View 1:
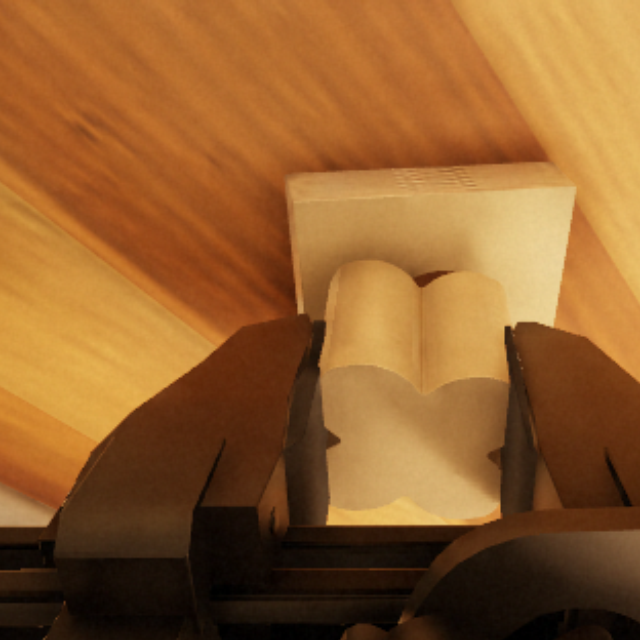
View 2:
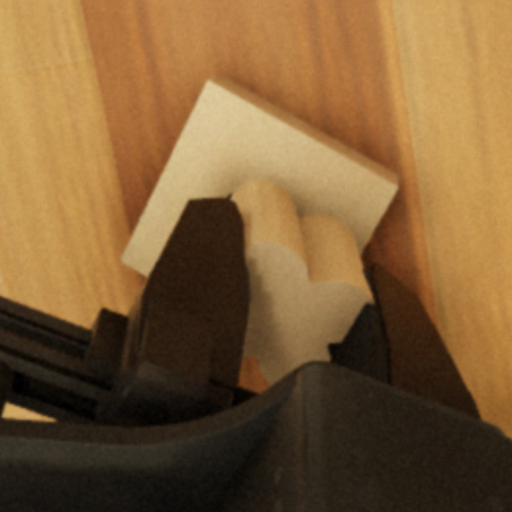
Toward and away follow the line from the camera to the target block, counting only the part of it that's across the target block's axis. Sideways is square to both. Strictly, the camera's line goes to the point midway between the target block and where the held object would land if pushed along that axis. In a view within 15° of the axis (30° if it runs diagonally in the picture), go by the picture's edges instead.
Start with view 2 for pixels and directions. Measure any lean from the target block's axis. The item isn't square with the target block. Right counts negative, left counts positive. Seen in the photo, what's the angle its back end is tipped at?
-14°

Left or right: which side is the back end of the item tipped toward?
Right

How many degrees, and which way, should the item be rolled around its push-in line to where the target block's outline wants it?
7° counterclockwise.

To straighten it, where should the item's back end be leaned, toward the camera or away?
It should be leaned toward the camera.

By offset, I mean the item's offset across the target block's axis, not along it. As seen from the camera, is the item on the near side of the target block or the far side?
far

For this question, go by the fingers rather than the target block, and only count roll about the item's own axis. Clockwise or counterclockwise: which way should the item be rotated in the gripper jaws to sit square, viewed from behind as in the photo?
Counterclockwise

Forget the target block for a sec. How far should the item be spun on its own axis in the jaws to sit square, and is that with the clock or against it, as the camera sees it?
7 degrees against the clock

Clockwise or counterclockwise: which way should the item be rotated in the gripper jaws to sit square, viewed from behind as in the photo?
Counterclockwise

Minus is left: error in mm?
5 mm

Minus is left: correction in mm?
-5 mm
